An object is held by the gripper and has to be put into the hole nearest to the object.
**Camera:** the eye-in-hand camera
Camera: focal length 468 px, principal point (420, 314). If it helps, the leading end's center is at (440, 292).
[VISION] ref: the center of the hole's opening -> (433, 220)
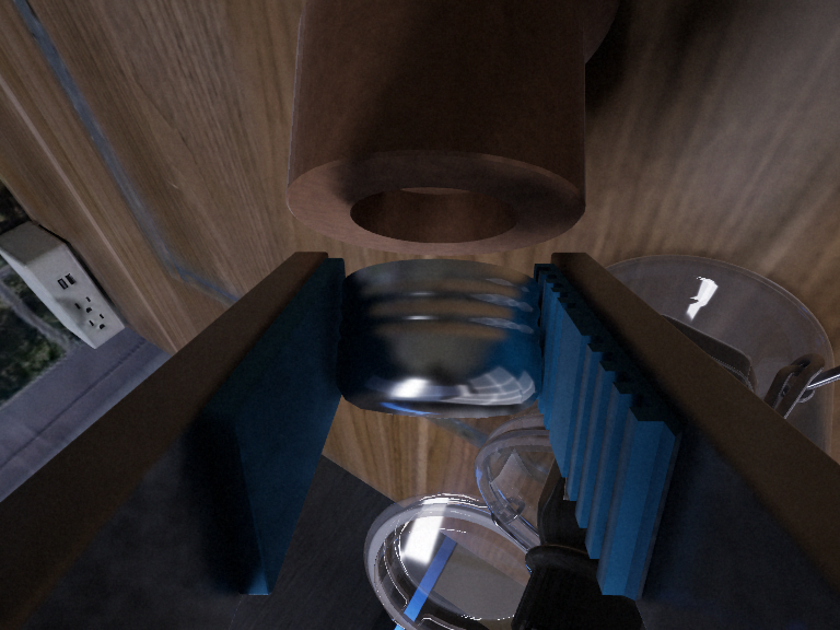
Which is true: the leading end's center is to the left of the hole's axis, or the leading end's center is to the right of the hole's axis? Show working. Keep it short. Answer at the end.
Leading end at (440, 292), hole at (433, 220)
Gap along the axis ≈ 18.4 mm
Pushed straight in, it lands at (443, 191)
Its miss has a component of 8.7 px to the right
Scale that way ≈ 5.13 px/mm
Offset = 8.7 / 5.13 = 1.7 mm
Answer: Right
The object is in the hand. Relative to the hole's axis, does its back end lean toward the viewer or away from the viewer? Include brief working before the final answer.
If it were straight, the object would be seen about 80° from end-on
It's seen about 74° from end-on
Its back end leans 80 - 74 = 6° toward the viewer, so its leading end points away from the viewer
Answer: Toward
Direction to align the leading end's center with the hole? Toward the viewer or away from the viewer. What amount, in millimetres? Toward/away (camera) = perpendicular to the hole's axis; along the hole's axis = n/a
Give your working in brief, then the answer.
Leading end at (440, 292), hole at (433, 220)
Gap along the axis ≈ 18.4 mm
Pushed straight in, it lands at (443, 191)
Its miss has a component of 29.2 px toward the viewer
Scale that way ≈ 1.81 px/mm
Offset = 29.2 / 1.81 = 16.1 mm
Answer: 16.1 mm away
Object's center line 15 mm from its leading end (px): (437, 379)
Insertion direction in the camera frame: [0.04, -0.99, 0.12]
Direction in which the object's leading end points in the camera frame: [0.04, -0.97, 0.23]
